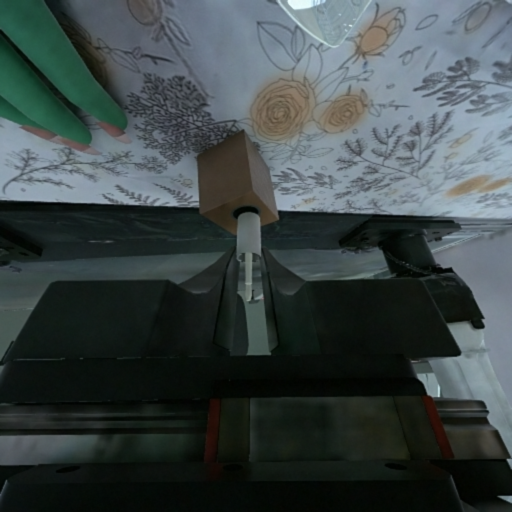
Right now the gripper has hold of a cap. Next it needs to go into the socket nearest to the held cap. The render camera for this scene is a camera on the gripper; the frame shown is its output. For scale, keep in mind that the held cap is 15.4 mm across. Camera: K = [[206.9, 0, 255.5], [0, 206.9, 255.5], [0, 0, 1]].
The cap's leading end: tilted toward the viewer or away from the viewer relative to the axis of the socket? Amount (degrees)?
7° away
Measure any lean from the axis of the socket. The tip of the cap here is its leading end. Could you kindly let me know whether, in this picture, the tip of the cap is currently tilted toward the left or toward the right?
The tip is tilted toward the right.
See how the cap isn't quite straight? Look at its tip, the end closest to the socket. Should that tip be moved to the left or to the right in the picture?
Left
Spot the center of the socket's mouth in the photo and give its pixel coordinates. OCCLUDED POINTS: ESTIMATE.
(245, 213)
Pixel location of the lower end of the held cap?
(248, 218)
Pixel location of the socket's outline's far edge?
(246, 219)
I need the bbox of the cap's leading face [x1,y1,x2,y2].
[237, 211, 260, 224]
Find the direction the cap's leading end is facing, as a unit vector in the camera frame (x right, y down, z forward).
[-0.01, -0.90, 0.44]
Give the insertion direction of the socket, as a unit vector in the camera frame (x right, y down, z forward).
[-0.13, -0.94, 0.33]
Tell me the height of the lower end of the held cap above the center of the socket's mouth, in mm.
3.1
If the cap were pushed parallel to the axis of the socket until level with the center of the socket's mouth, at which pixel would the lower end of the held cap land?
(248, 214)
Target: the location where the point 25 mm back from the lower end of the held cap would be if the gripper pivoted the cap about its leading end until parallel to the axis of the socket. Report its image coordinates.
(253, 251)
